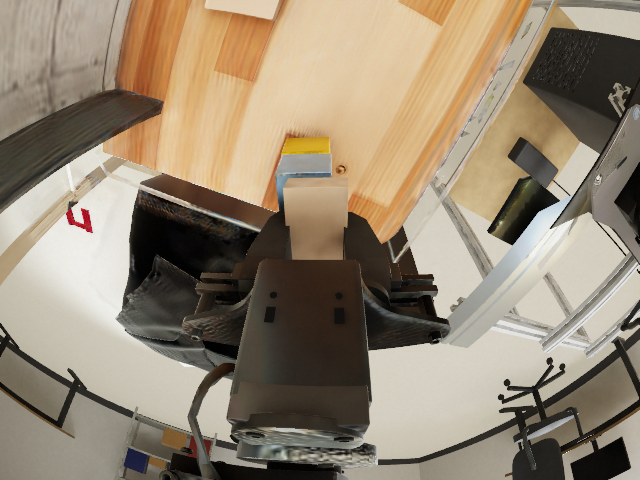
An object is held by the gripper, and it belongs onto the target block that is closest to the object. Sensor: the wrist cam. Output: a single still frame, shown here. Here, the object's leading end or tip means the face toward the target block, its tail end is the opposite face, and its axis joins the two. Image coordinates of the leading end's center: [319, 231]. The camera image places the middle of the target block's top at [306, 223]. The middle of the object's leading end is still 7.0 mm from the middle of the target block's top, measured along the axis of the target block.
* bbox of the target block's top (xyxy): [273, 172, 333, 264]
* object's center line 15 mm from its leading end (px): [317, 246]
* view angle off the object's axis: 28°
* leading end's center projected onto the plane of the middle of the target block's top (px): [319, 224]

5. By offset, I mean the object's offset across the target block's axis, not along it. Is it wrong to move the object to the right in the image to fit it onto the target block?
Yes

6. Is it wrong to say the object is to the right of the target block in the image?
No

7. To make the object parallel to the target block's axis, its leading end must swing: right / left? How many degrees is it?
left, 1°

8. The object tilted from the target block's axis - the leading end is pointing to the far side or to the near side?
far side

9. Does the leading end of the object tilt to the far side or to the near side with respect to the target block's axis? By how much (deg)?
far side, 8°
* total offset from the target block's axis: 7.3 mm
